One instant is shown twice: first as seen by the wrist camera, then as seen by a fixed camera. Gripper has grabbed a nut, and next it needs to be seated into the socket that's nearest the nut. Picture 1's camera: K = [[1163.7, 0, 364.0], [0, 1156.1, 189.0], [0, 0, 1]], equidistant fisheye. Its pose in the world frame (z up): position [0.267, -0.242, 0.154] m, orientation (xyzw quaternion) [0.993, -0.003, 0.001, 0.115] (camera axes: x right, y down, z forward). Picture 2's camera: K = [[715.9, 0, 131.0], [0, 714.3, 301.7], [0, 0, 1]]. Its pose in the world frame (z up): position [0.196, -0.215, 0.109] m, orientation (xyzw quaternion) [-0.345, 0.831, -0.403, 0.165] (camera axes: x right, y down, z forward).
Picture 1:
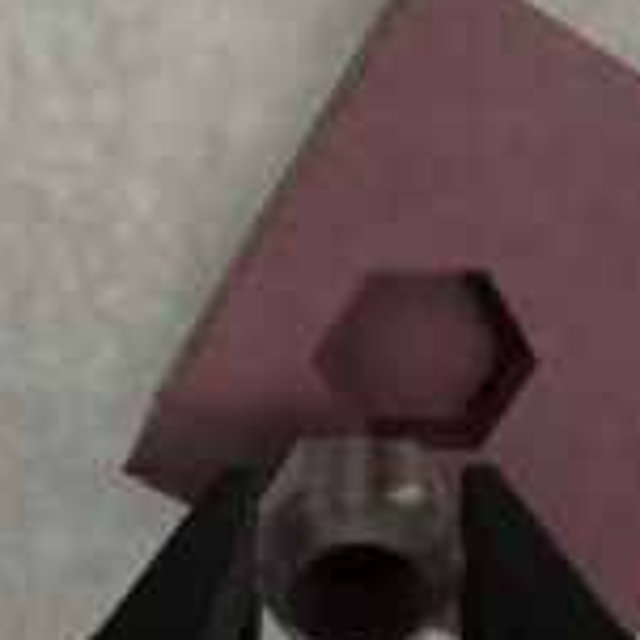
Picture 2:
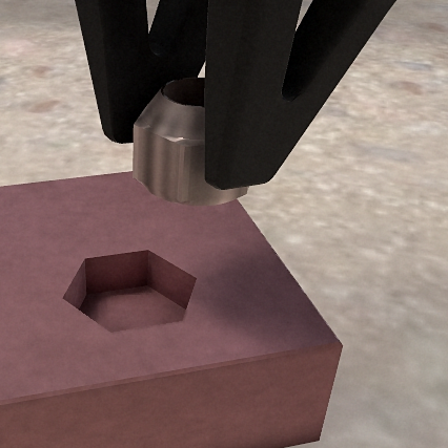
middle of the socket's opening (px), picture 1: (425, 362)
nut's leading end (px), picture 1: (357, 515)
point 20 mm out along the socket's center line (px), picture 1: (435, 433)
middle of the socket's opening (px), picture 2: (130, 288)
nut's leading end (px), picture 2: (194, 179)
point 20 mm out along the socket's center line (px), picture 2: (131, 197)
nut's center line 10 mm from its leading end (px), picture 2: (199, 124)
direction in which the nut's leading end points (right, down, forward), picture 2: [-0.01, 0.80, 0.61]
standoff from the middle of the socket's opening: 2.38 cm
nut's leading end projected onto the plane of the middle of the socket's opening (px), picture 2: (187, 289)
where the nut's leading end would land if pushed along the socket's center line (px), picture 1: (358, 419)
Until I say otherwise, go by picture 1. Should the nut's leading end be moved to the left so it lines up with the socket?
no
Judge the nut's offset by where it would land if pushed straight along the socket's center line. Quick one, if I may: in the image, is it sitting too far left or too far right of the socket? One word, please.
left
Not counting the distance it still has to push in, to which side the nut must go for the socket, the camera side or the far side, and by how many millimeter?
To the camera side, 7.0 mm.
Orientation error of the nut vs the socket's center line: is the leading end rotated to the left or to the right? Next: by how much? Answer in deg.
0°
